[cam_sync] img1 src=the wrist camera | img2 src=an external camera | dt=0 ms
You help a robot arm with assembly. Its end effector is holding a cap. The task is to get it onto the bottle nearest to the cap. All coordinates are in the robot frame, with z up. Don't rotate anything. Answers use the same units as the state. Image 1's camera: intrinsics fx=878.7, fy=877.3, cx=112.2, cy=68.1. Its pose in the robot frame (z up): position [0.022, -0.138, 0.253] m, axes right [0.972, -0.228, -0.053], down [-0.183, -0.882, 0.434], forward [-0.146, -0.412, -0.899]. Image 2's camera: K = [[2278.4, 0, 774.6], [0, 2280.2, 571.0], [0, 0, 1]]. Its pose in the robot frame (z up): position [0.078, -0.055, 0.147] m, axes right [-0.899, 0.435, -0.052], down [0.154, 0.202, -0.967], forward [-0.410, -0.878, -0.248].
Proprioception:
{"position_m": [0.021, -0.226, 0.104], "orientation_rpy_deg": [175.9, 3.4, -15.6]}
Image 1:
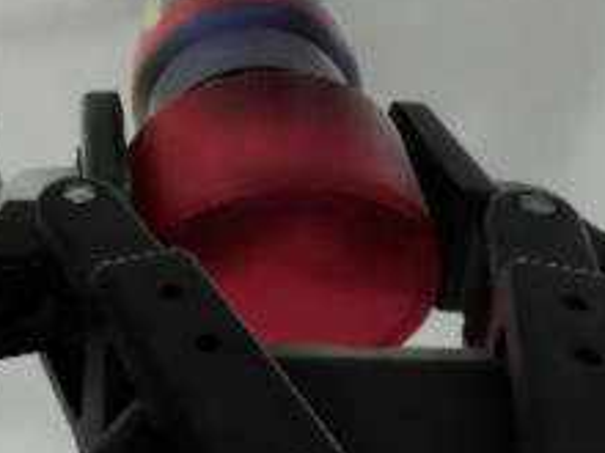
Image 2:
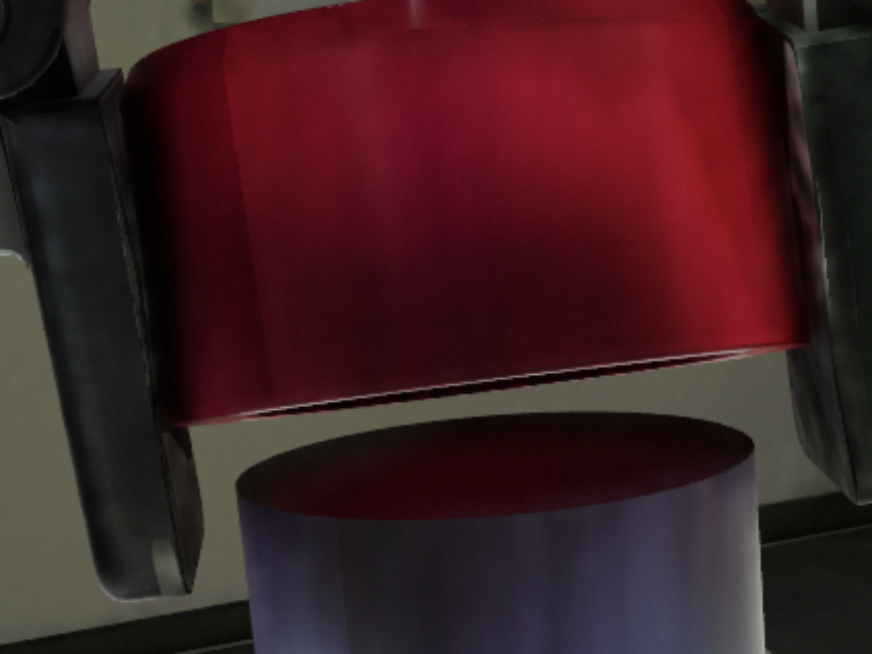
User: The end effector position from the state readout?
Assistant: [0.021, -0.226, 0.104]
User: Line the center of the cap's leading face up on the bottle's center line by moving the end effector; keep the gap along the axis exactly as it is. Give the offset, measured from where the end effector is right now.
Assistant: [0.000, 0.000, 0.000]
